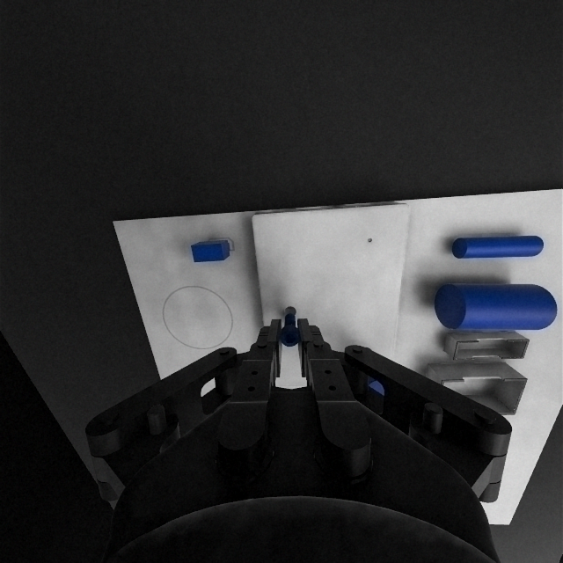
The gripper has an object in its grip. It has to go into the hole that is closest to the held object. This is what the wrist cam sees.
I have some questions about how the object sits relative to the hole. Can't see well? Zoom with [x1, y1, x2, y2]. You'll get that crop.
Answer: [240, 270, 340, 370]
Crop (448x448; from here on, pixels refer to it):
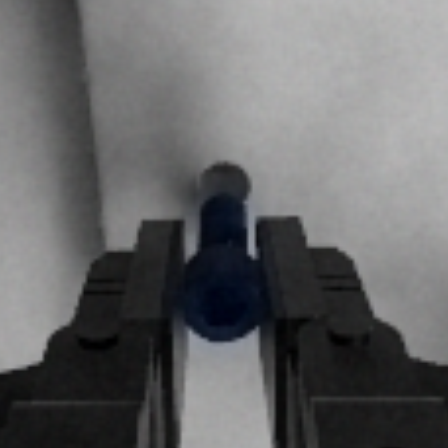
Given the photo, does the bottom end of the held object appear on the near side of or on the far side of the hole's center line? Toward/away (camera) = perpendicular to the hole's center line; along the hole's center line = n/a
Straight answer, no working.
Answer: far side
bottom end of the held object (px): [223, 213]
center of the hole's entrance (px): [224, 186]
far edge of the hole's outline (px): [223, 209]
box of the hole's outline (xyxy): [198, 163, 249, 209]
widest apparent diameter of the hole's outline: 51 px
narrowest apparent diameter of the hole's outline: 46 px
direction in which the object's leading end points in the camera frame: [0.05, -0.36, 0.93]
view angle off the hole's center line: 26.8 degrees
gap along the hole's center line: 2.0 mm
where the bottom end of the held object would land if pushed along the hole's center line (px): [223, 208]
